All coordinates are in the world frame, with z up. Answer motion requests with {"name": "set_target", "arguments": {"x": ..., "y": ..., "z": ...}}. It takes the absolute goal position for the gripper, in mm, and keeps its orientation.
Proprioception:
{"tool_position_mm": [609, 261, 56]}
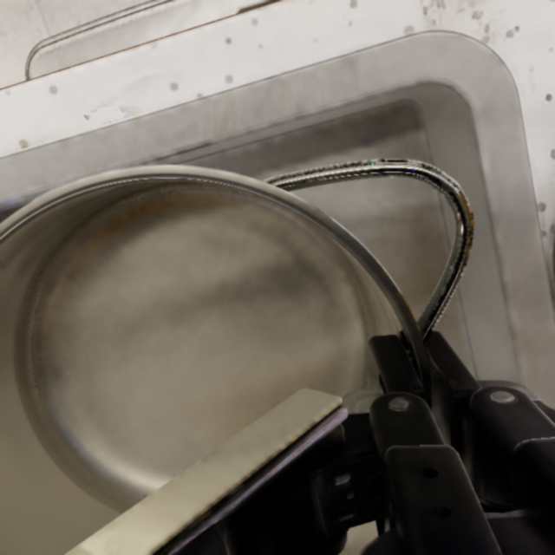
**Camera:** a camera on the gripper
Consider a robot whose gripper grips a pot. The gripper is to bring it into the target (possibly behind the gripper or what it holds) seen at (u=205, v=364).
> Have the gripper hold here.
{"name": "set_target", "arguments": {"x": 609, "y": 261, "z": 56}}
